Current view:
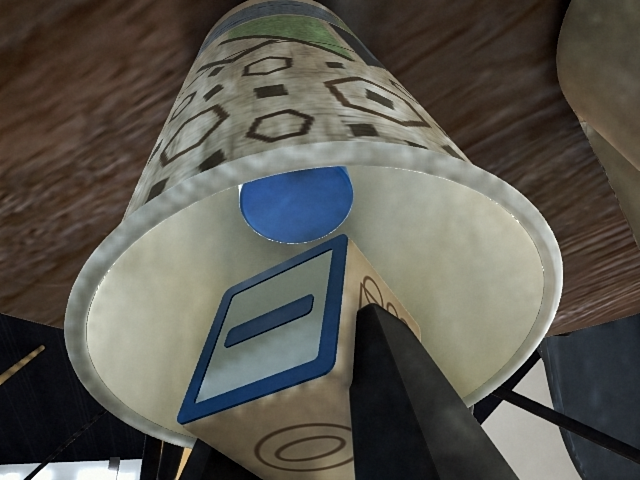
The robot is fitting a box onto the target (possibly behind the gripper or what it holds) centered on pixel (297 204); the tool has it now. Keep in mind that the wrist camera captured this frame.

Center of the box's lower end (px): (325, 308)
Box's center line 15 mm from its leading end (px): (322, 371)
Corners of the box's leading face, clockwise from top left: (223, 288), (347, 230), (423, 328), (309, 368)
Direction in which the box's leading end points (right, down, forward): [0.05, -0.64, 0.76]
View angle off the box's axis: 48°
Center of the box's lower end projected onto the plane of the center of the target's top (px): (307, 203)
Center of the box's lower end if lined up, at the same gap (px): (313, 309)
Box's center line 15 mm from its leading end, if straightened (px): (337, 373)
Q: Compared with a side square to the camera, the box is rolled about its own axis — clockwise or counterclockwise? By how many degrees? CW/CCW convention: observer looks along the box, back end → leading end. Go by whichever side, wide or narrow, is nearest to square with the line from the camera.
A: 35° counterclockwise
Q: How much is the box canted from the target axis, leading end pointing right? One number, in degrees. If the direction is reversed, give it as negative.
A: 10
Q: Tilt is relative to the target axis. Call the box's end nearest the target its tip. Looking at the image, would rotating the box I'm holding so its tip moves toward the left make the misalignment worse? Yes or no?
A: No
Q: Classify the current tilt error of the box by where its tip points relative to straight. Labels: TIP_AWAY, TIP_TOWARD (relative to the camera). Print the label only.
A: TIP_AWAY
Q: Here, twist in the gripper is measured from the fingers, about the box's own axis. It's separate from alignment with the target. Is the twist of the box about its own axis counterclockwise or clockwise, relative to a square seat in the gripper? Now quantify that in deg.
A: 10° clockwise
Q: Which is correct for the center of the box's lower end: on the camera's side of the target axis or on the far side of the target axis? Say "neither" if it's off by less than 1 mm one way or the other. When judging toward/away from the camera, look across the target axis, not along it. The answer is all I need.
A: neither
